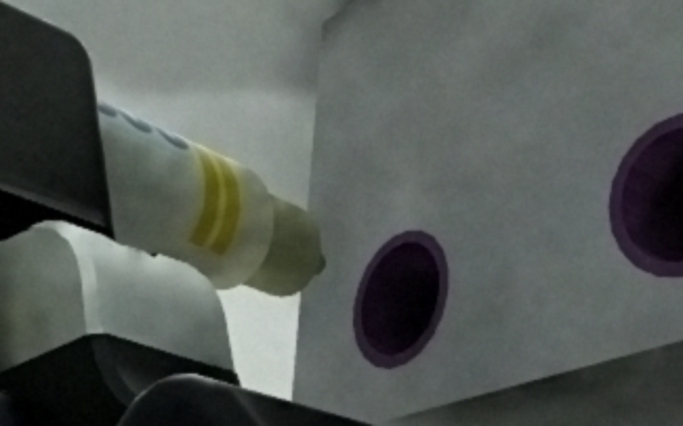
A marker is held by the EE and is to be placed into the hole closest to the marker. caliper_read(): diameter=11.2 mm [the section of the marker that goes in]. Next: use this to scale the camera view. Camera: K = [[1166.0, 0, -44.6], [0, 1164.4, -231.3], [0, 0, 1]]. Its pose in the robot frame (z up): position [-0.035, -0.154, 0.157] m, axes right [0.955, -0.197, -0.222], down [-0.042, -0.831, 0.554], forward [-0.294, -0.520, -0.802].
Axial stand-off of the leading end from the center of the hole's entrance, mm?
12.4 mm
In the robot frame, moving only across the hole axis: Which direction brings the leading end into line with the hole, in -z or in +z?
-z
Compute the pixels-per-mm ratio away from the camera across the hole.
4.9
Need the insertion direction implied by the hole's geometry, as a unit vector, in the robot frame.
[0.77, -0.64, 0.00]
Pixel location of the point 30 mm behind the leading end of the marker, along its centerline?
(165, 200)
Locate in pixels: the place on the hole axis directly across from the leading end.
(321, 254)
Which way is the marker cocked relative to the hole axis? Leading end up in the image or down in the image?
up
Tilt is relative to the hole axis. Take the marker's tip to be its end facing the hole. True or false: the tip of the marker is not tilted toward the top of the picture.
False
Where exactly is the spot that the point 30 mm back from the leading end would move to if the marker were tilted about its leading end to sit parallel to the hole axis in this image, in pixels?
(125, 157)
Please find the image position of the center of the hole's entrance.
(399, 297)
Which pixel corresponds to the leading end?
(320, 264)
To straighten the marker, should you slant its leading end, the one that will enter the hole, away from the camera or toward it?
toward
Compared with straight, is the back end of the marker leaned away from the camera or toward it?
Toward the camera
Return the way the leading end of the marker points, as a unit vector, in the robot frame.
[0.56, -0.77, -0.29]
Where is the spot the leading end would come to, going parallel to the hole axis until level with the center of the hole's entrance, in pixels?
(398, 307)
